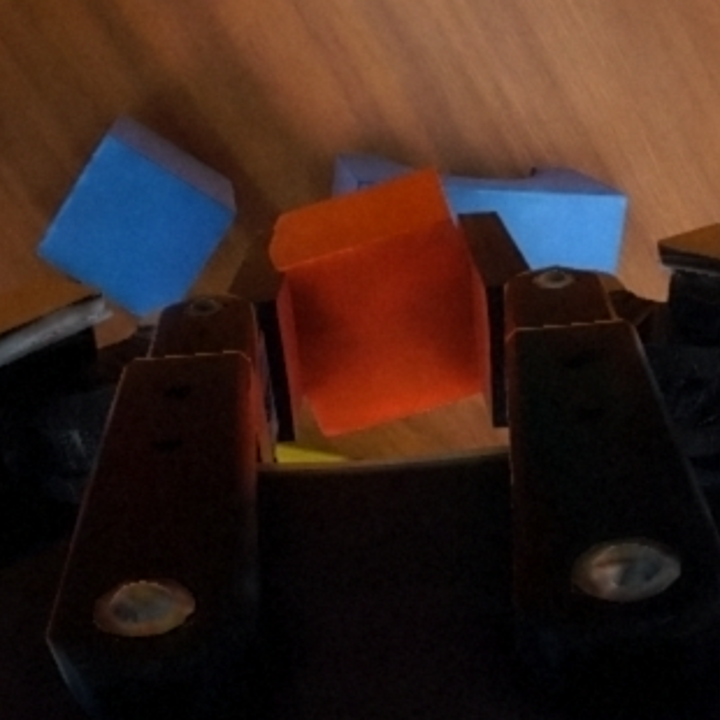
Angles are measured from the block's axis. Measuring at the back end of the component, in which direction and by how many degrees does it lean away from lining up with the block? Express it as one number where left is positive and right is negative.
+11.1°
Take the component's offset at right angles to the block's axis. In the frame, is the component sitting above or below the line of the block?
Above
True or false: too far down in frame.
False
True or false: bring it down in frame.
True
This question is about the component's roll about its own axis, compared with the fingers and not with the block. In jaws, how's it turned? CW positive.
-13.5°
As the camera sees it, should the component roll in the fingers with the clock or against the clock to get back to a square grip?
with the clock
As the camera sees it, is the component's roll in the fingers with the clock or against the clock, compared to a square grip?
against the clock
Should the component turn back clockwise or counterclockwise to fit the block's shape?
clockwise
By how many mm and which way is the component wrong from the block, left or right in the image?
27.1 mm left
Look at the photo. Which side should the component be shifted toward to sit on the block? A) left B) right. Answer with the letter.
B
